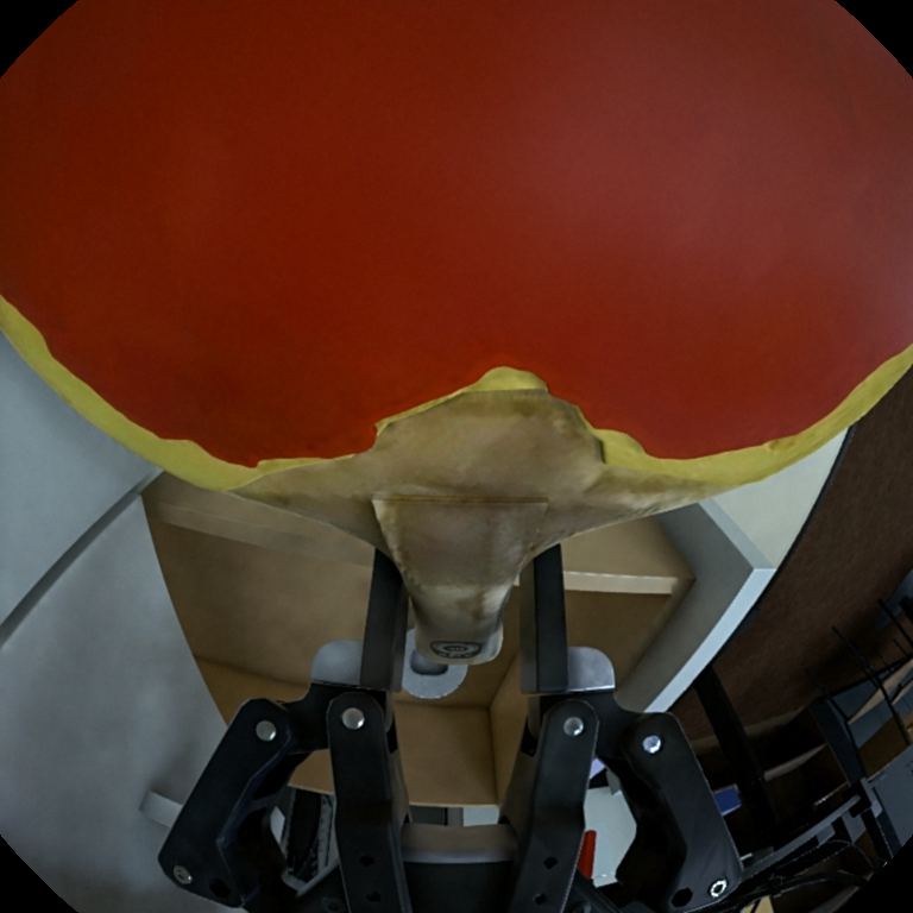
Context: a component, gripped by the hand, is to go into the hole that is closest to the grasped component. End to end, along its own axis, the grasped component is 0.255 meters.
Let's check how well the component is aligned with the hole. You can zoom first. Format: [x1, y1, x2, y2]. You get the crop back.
[320, 490, 590, 760]
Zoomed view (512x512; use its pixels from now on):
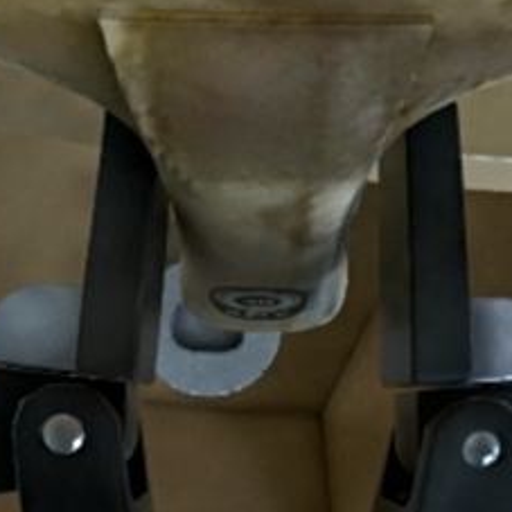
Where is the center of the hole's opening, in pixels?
(208, 325)
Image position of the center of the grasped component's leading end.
(263, 274)
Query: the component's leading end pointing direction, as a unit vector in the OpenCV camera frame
[-0.02, 0.62, 0.78]
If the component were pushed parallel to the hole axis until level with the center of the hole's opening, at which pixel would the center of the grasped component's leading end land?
(214, 311)
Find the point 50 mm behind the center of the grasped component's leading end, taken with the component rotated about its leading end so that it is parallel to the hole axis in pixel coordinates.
(302, 243)
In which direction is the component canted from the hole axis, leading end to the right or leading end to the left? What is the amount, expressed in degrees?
right, 5 degrees
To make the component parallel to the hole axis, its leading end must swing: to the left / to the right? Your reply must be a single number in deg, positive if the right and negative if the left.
-5
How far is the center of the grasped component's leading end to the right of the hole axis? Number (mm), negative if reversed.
+2.8
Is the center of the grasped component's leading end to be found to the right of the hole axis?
yes
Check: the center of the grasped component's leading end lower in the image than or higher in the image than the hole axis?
higher
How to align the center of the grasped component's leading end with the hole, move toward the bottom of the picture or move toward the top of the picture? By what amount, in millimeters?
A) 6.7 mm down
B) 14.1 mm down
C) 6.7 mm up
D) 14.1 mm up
A
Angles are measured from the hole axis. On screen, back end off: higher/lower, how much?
Higher, 9°
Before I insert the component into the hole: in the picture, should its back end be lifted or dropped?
Dropped
